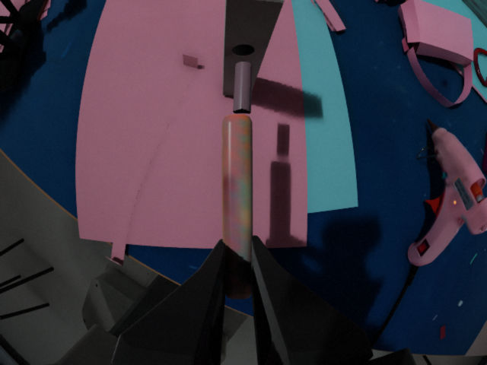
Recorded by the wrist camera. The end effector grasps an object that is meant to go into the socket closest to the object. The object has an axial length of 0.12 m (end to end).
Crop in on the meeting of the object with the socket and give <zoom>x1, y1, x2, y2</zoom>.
<zoom>180, 10, 290, 120</zoom>
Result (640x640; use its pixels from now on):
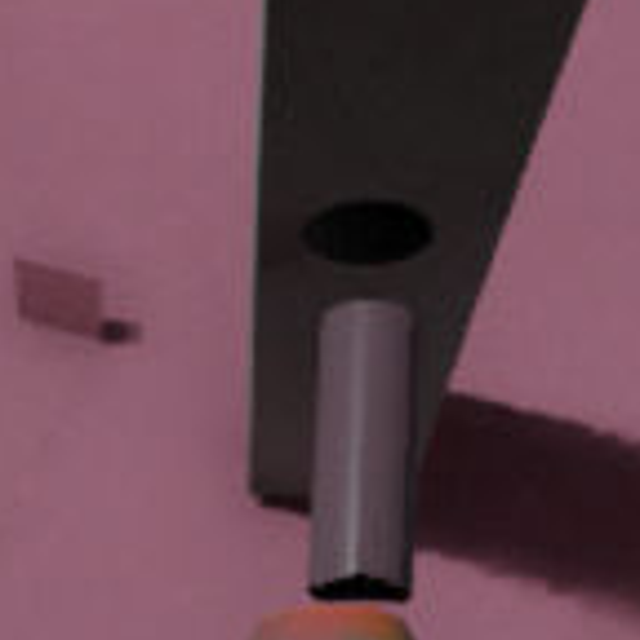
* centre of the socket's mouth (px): (367, 233)
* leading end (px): (371, 320)
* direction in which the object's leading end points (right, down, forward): [0.00, -1.00, -0.03]
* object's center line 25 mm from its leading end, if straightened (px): (379, 579)
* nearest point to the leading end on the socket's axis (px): (370, 334)
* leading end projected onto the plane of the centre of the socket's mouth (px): (369, 219)

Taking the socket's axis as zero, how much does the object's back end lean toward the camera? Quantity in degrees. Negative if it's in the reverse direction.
-1

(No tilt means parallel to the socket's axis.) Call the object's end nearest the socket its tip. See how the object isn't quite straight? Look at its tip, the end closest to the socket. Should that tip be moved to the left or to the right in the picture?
Left

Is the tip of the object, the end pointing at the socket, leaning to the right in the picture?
Yes

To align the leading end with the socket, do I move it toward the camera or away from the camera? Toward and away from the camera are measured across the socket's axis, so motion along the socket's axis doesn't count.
away

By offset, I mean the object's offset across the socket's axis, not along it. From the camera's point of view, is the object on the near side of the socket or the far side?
The near side.
